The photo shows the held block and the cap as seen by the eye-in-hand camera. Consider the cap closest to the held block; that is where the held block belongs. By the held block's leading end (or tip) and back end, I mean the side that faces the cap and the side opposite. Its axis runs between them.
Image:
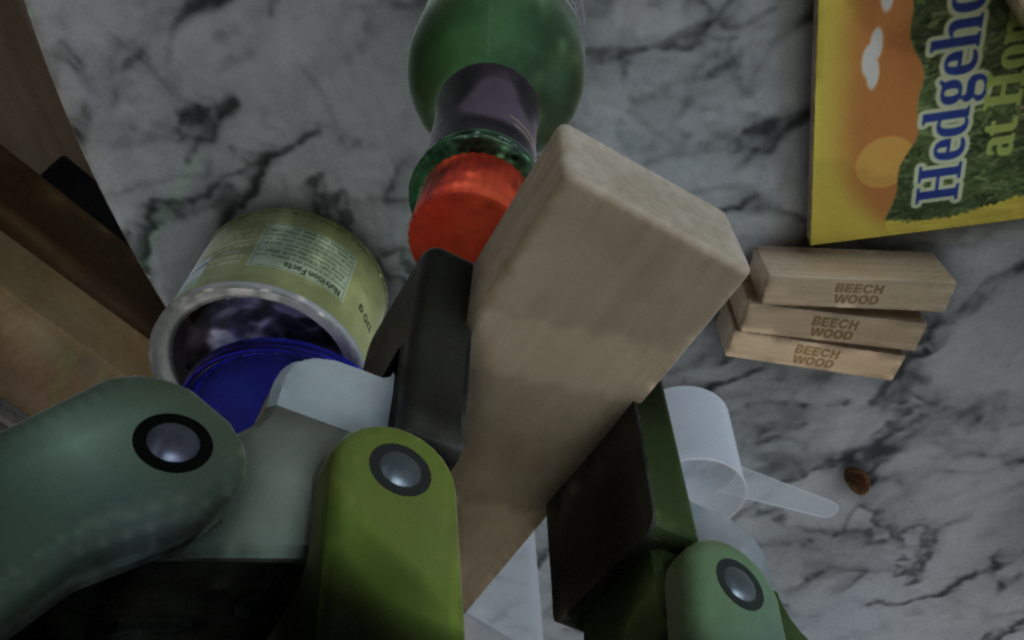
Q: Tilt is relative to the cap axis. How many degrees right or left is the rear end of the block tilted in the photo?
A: 2° right.
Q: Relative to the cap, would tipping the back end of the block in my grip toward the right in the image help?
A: No
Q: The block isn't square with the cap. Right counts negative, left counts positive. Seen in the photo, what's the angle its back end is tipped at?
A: -2°
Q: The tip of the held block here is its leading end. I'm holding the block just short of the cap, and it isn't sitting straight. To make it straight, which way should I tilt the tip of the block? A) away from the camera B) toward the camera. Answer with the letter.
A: B
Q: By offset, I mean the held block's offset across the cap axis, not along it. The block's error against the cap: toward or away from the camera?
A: Toward
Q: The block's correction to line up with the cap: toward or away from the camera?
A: Away
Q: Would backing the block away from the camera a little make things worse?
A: No
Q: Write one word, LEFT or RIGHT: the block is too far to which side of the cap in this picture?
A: RIGHT
